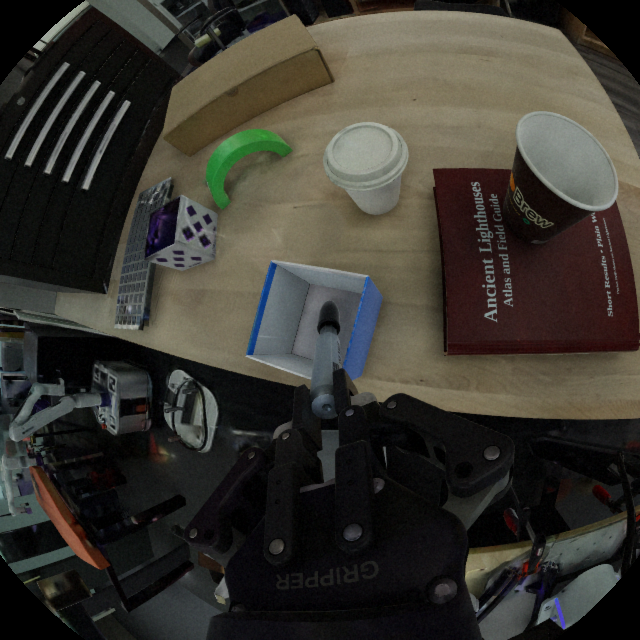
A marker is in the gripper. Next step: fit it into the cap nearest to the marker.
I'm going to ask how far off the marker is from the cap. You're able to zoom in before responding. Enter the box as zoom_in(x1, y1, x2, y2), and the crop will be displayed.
zoom_in(280, 310, 380, 410)
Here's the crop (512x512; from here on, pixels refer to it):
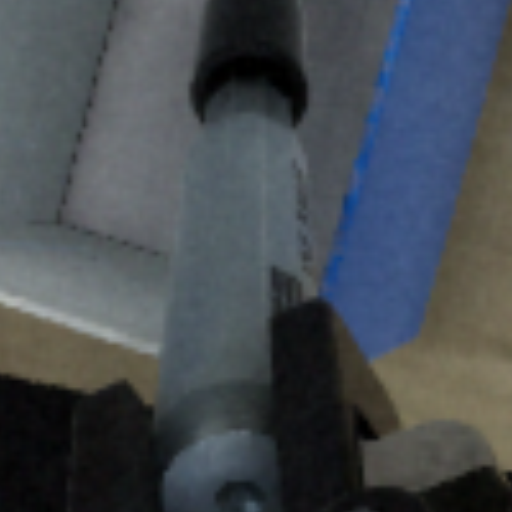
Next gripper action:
Tilt the marker's back end 11 deg away from the camera, pivoting on its leading end. Move the marker 2.7 mm toward the camera. Then guide it straight in.
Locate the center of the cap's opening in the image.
[249, 96]
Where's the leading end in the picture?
[248, 117]
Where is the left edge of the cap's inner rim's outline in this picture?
[201, 94]
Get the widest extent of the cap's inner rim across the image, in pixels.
95 px
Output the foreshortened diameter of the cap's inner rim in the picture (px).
81 px
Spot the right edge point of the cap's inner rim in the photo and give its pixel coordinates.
[297, 99]
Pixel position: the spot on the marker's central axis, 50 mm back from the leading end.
[246, 234]
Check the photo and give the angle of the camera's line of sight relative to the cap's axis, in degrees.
31 deg
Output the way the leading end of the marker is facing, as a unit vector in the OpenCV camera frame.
[0.03, -0.31, 0.95]
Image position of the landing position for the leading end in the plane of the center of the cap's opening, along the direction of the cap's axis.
[248, 108]
